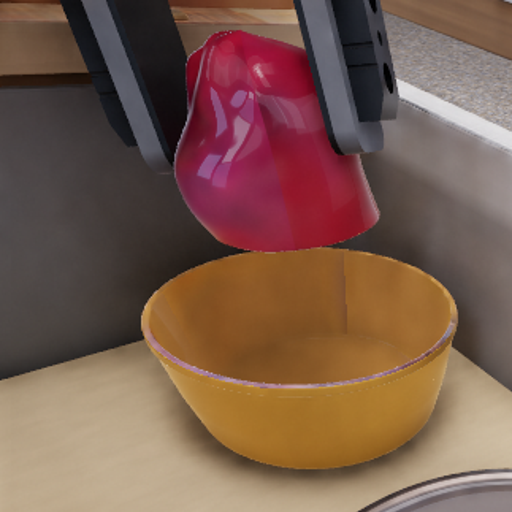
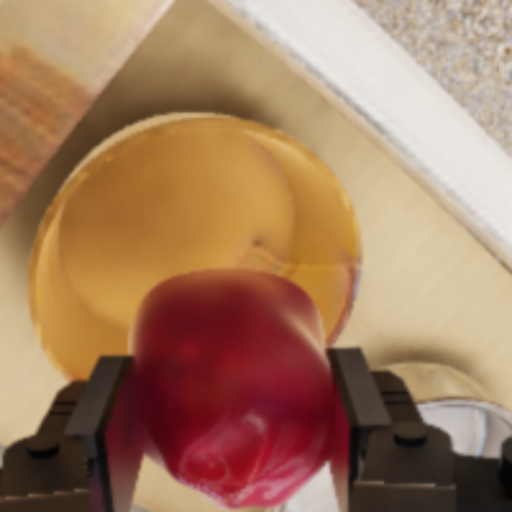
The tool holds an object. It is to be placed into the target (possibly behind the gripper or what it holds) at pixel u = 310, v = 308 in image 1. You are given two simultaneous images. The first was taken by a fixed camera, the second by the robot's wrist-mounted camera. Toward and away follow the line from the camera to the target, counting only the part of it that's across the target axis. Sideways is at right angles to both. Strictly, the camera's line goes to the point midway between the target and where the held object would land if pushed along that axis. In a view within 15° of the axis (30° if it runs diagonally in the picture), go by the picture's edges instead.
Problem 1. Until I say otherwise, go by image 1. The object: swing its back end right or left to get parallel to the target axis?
right
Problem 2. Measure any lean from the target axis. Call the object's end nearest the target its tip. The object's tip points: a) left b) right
b
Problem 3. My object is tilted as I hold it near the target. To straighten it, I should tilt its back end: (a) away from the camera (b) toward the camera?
b
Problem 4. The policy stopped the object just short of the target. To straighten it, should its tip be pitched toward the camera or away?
Its tip should be pitched away from the camera.
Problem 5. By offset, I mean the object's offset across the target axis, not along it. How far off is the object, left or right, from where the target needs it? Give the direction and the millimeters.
1.0 mm left
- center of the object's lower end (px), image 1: (294, 221)
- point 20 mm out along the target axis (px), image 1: (301, 241)
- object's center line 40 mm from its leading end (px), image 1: (250, 43)
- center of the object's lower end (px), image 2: (223, 347)
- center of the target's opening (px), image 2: (200, 285)
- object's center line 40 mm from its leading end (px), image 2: (254, 471)
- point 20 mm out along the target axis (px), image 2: (220, 328)
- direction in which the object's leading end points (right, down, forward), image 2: [-0.15, -0.46, 0.88]
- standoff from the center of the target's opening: 26.0 mm
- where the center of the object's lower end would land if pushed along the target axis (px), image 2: (198, 289)
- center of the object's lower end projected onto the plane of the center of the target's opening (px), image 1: (307, 309)
